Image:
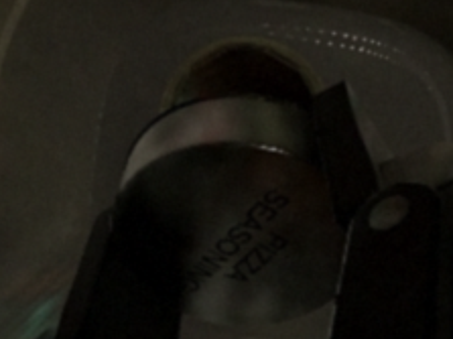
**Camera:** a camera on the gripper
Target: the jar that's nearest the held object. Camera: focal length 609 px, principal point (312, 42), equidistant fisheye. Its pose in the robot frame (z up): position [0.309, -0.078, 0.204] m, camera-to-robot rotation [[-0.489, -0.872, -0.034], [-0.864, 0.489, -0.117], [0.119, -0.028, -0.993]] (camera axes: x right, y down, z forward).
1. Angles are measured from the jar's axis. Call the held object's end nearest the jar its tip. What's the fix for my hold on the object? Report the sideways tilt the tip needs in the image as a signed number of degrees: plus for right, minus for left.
-3°
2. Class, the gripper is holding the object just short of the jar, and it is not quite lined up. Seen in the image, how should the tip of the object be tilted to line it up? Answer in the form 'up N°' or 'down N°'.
down 27°
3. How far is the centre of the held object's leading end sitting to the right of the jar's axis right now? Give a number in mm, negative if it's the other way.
-1
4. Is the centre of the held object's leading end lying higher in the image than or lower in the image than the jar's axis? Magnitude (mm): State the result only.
Lower, 10 mm
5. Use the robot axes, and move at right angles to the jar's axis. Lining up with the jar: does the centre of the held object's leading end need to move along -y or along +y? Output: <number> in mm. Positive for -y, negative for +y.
6
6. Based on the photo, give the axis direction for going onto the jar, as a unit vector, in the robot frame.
[0.00, 0.00, -1.00]
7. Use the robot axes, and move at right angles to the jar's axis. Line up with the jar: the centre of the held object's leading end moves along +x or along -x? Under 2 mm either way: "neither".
+x
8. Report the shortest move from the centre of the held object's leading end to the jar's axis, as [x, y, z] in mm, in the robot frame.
[8.1, -5.7, 0.0]
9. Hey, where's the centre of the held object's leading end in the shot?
(241, 194)
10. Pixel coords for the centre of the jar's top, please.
(245, 131)
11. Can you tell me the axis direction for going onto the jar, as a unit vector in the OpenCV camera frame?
[-0.12, 0.03, 0.99]
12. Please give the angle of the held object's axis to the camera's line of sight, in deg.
40°
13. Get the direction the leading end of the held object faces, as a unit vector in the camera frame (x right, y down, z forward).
[-0.06, -0.43, 0.90]
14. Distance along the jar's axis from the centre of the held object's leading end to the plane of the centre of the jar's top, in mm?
Unclear from nearly end-on: roughly 15 to 29 mm. A look from the side would help.
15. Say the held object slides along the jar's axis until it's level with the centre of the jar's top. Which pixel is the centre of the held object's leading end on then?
(241, 176)
